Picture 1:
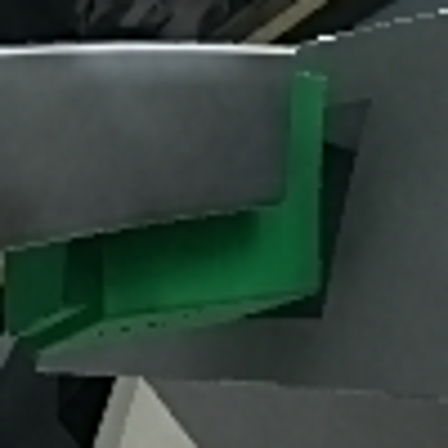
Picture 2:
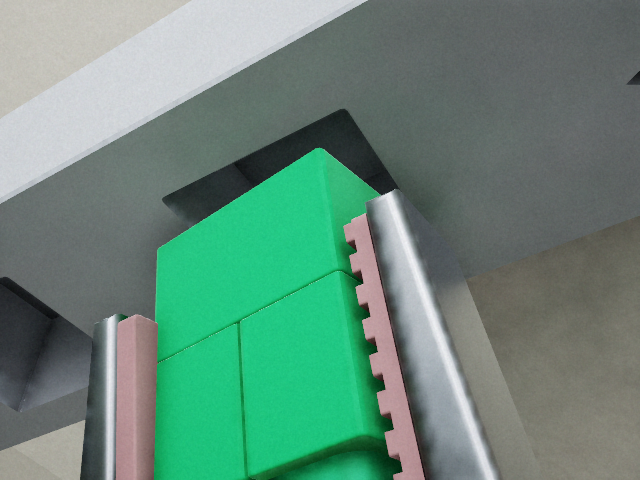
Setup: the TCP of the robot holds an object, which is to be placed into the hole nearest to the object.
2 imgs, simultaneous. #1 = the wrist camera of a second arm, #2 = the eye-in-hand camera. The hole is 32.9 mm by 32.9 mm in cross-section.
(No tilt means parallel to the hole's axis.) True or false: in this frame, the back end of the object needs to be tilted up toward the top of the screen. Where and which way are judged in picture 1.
True

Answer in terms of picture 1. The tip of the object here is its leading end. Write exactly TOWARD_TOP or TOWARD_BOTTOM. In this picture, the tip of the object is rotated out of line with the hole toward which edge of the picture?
TOWARD_TOP

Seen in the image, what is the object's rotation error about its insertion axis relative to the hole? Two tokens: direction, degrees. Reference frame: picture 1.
anticlockwise 8

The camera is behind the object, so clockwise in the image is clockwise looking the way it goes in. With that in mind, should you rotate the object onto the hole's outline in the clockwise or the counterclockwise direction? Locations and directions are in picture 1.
Rotate it in the clockwise direction.

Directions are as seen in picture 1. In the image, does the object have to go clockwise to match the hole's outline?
Yes.
